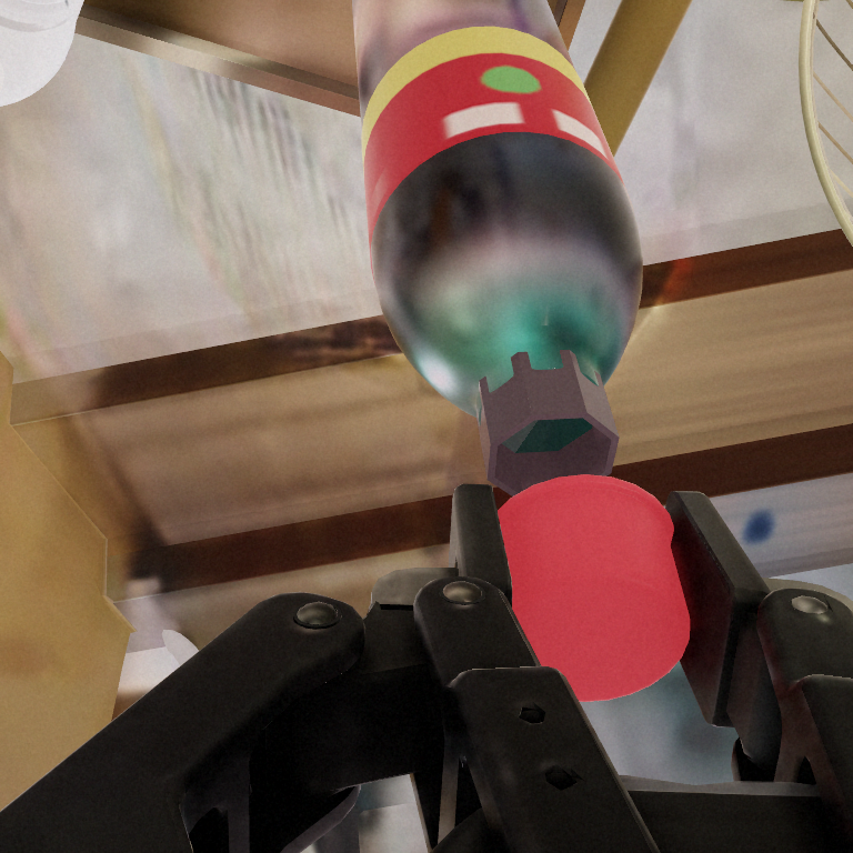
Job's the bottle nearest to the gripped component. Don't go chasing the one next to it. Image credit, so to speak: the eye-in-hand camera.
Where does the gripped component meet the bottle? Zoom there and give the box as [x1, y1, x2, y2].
[340, 300, 800, 760]
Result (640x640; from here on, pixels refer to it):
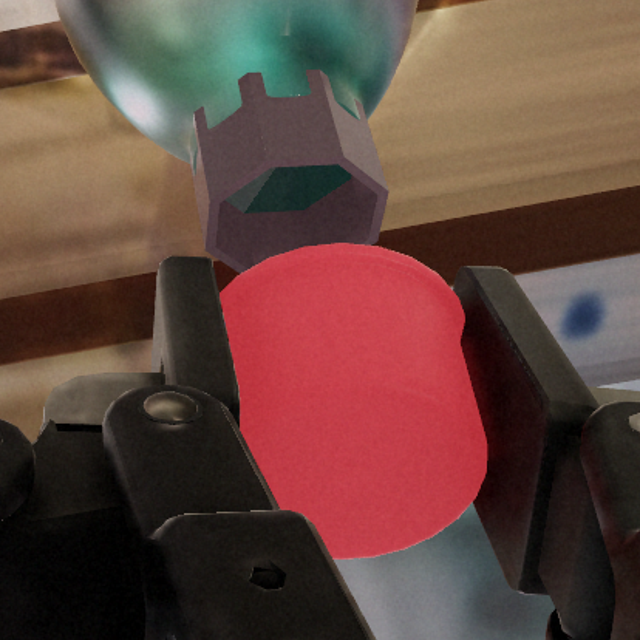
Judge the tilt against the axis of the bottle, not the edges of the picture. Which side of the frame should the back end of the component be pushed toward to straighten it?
Right
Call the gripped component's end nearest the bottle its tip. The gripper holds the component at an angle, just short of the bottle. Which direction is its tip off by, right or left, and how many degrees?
Right, 3.5 degrees
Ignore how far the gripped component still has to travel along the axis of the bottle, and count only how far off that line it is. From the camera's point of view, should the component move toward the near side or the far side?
Toward the far side.
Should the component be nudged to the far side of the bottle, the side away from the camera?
Yes
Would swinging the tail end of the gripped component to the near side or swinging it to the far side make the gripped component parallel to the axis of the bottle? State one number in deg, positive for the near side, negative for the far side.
-9.5
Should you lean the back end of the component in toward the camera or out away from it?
away
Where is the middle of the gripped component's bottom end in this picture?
(330, 345)
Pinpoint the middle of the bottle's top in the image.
(295, 222)
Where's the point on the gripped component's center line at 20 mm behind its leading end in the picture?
(351, 472)
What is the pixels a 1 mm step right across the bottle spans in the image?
7.4
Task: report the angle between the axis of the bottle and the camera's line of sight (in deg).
48.7°
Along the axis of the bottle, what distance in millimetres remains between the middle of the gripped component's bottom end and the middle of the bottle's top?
24.0 mm
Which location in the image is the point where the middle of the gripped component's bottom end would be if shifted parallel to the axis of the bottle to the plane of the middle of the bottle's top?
(294, 202)
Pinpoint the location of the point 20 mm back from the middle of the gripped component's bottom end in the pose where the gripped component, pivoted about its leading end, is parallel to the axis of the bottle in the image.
(366, 487)
